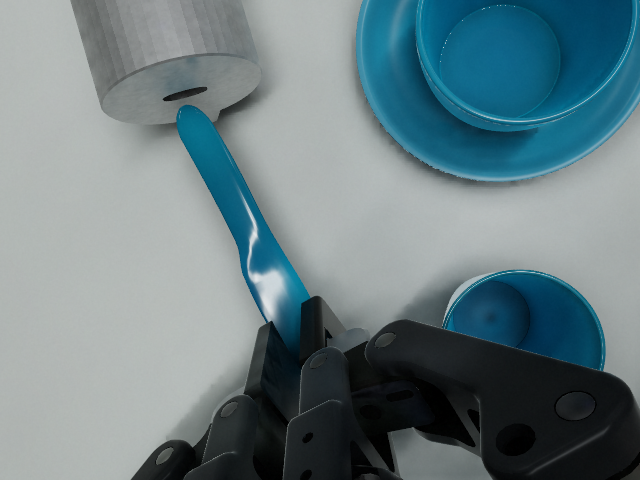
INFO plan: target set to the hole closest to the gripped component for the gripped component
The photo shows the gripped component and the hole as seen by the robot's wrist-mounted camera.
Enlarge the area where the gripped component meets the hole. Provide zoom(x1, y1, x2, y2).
zoom(90, 40, 290, 240)
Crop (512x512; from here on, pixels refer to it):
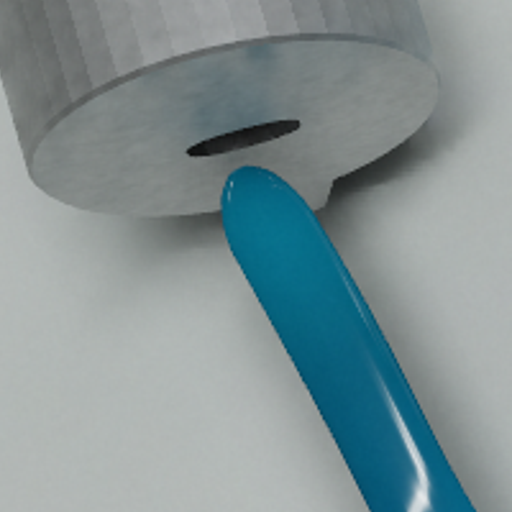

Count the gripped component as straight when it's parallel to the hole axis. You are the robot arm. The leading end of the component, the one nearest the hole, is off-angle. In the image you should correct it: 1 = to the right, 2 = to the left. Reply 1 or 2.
1

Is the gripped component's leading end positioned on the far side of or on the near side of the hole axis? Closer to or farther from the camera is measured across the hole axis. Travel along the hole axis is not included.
far side

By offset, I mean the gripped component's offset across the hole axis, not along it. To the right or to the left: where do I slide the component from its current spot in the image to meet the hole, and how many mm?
To the right, 1.7 mm

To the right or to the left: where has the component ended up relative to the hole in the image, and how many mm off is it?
To the left, 1.7 mm
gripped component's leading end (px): x=239, y=171
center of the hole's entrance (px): x=243, y=138
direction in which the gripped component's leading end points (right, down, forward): [-0.47, -0.88, 0.01]
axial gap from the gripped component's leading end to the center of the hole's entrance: 2.3 mm
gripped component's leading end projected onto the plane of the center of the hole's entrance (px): x=234, y=154
